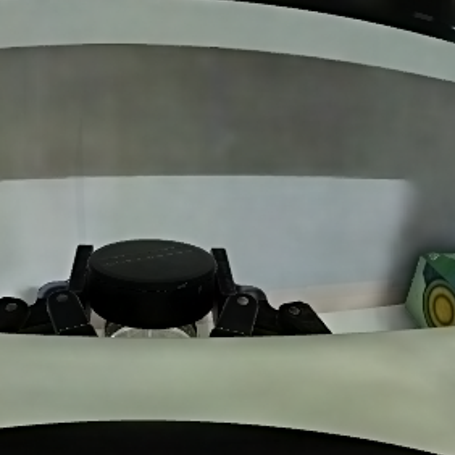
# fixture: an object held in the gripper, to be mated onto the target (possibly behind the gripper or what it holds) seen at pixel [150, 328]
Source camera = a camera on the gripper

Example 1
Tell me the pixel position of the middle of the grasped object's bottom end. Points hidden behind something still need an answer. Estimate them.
(151, 299)
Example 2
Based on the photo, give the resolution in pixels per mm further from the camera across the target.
1.2
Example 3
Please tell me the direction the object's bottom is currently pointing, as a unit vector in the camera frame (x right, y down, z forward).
[-0.05, 0.95, 0.32]
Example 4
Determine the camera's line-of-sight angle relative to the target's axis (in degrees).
52.2°
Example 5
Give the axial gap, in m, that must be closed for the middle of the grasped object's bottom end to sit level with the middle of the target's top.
0.027 m
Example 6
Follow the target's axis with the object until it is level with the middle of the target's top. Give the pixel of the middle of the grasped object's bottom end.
(150, 346)
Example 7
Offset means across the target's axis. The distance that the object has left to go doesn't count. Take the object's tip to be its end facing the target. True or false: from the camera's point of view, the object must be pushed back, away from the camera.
True
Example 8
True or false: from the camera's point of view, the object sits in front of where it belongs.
True
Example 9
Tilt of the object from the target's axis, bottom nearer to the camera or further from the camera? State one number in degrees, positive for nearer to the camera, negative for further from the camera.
+8.6
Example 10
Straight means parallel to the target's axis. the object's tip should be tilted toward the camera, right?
no
